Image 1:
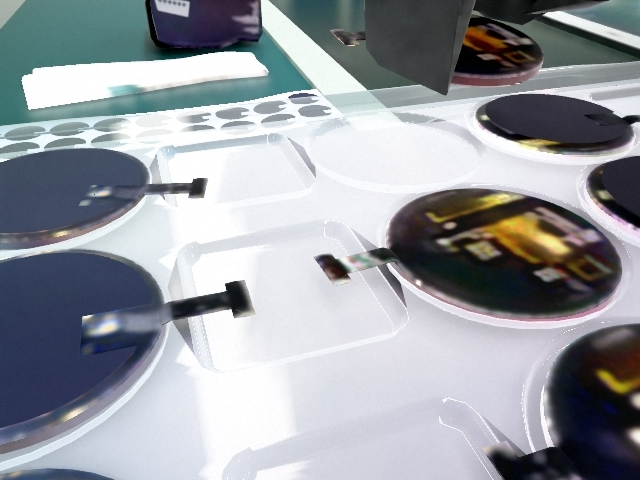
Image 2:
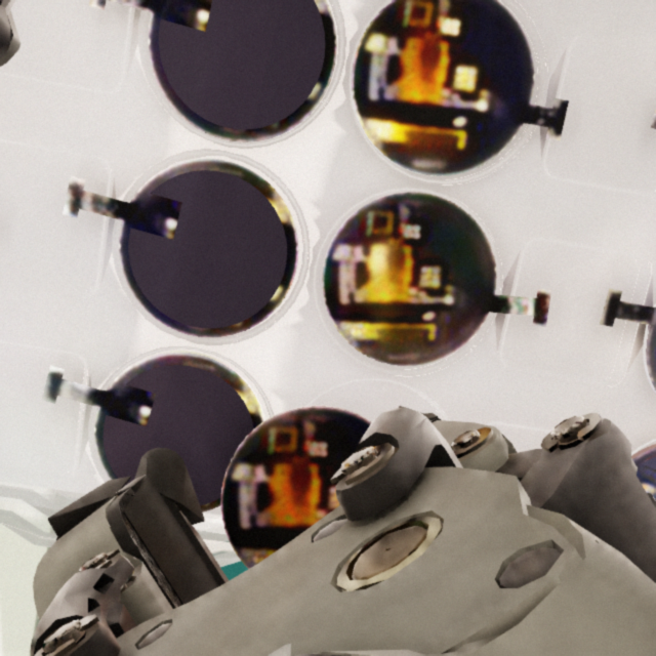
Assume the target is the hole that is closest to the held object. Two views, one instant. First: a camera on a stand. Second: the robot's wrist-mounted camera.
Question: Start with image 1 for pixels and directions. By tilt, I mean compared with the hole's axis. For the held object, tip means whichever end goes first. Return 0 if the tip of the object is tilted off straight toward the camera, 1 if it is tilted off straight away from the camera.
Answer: 1
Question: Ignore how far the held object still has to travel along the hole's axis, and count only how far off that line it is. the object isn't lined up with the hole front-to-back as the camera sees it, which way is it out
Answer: back, away from the camera
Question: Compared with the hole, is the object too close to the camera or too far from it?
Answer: Too far
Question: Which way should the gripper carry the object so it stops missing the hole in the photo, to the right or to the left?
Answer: It should carry it to the left.
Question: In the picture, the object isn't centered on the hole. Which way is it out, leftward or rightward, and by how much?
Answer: Rightward, 12.5 mm
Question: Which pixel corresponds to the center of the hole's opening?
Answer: (394, 143)
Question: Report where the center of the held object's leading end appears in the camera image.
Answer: (451, 49)
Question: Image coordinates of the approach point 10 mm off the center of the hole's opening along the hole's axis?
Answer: (397, 108)
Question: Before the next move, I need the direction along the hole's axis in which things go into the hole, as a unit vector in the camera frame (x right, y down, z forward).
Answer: [0.00, 0.83, 0.55]
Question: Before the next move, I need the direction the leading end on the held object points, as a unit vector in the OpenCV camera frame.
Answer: [-0.09, 0.76, 0.65]
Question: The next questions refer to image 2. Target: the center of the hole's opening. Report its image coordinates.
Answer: (370, 466)
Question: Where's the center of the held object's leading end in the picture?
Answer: (317, 499)
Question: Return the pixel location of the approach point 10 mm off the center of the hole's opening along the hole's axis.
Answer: (374, 480)
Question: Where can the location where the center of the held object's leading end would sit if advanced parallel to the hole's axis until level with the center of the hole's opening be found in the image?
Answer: (315, 462)
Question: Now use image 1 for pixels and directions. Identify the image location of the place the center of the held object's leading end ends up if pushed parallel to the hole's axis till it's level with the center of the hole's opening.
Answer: (440, 135)
